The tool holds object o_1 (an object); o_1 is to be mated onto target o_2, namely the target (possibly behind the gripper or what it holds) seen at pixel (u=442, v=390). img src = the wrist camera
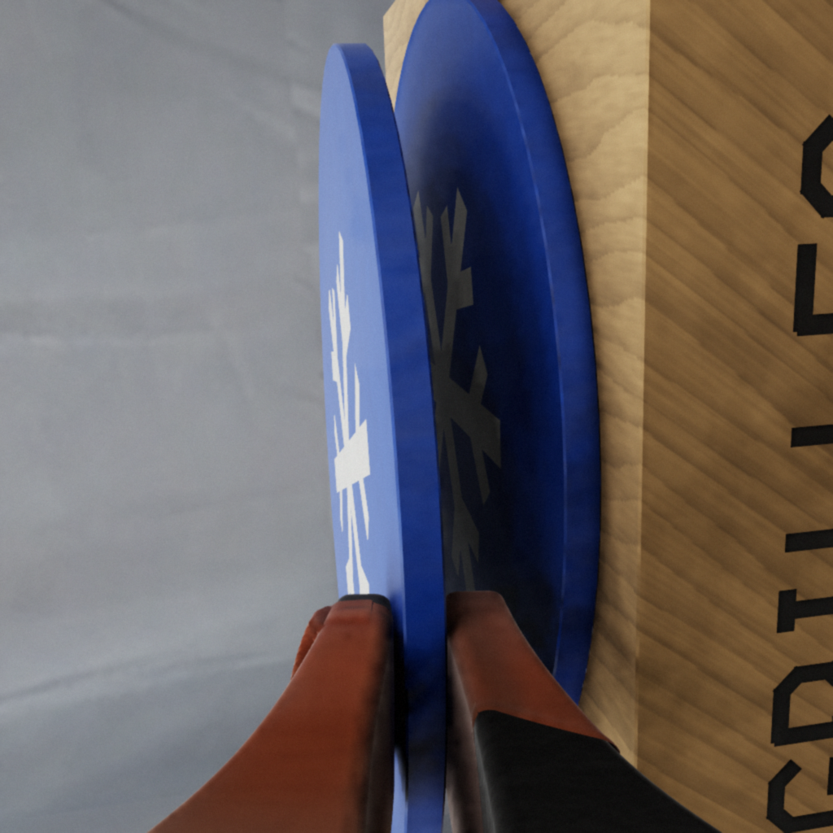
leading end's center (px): [373, 463]
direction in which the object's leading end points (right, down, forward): [0.99, -0.06, 0.15]
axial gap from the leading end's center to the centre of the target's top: 16.4 mm
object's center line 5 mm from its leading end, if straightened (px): [347, 465]
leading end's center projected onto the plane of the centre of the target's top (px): [457, 455]
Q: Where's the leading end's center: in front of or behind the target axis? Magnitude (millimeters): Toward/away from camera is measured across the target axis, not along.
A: in front, 9.3 mm
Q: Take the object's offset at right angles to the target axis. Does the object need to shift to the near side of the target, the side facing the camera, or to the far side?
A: far
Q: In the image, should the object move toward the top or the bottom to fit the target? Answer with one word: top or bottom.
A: top
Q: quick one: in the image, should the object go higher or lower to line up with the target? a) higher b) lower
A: a
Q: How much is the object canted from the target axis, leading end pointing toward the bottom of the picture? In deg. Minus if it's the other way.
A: 1
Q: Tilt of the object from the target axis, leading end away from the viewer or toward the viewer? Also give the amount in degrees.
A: toward, 1°
